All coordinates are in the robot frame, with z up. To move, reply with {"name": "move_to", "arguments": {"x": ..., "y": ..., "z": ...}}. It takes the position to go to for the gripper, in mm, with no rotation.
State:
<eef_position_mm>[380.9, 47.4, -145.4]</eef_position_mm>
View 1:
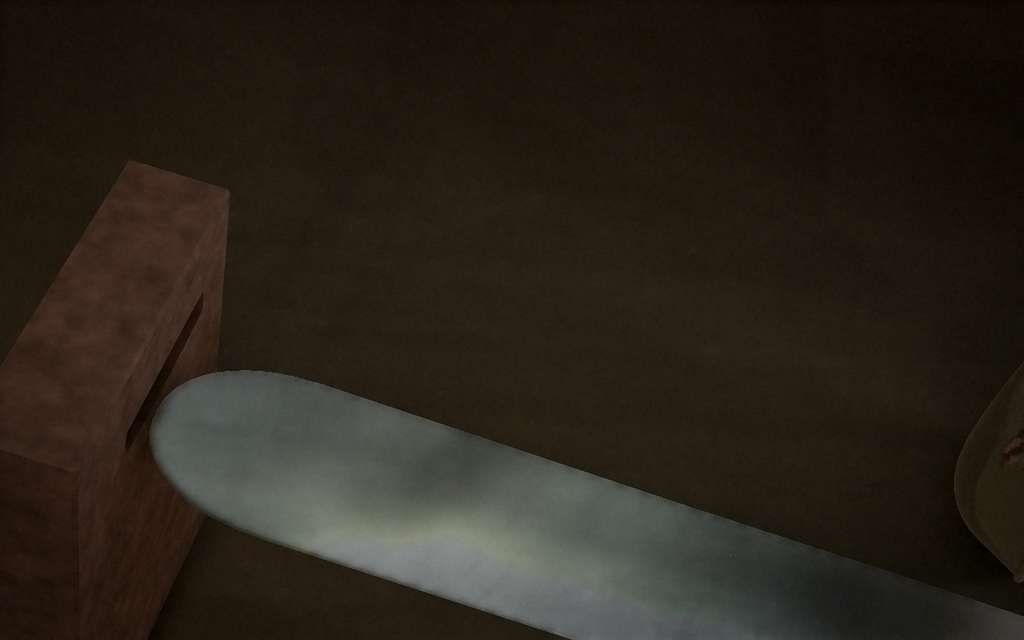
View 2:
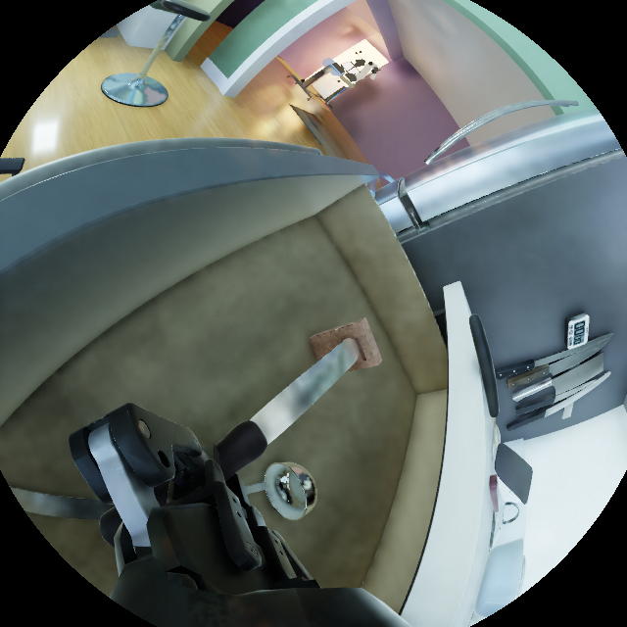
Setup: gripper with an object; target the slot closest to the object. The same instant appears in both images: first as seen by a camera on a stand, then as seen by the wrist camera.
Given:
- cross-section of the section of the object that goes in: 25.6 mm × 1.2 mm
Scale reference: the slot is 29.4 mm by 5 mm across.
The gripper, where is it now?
[380.9, 47.4, -145.4]
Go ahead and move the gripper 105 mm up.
{"name": "move_to", "arguments": {"x": 380.9, "y": 47.4, "z": -40.4}}
